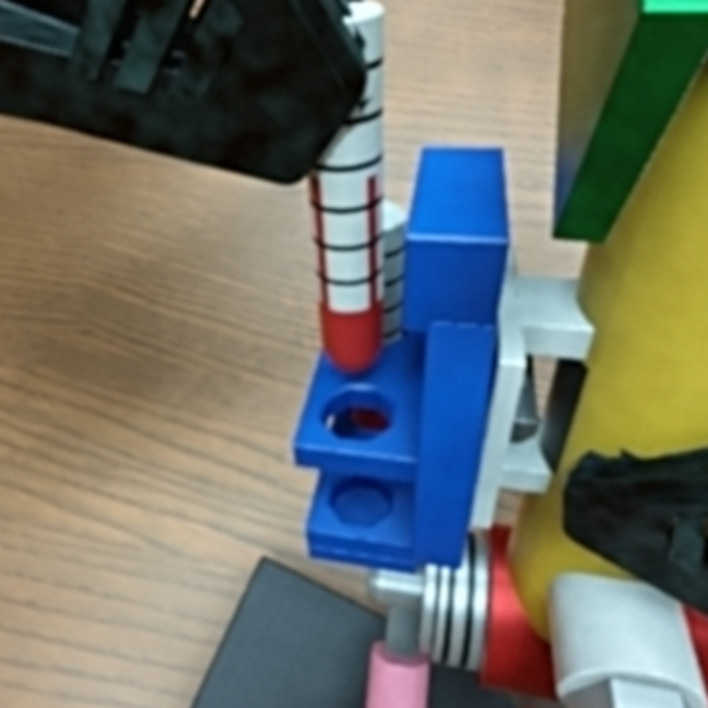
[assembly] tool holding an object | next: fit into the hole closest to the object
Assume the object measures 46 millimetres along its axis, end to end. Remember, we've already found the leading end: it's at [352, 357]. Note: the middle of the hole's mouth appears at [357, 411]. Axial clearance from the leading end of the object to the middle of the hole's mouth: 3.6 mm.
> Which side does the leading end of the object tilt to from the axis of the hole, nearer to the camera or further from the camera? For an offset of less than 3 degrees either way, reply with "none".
none

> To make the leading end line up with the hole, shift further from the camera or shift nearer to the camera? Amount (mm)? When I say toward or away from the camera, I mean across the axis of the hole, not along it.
7.7 mm nearer

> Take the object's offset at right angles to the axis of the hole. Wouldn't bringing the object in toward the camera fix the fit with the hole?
Yes

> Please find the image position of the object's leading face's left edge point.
[326, 358]

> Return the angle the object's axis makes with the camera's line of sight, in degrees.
48.5

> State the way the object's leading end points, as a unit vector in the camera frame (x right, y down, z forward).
[0.08, 0.77, 0.63]

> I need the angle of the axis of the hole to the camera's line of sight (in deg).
43.4

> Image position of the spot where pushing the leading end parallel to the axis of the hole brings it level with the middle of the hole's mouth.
[353, 375]
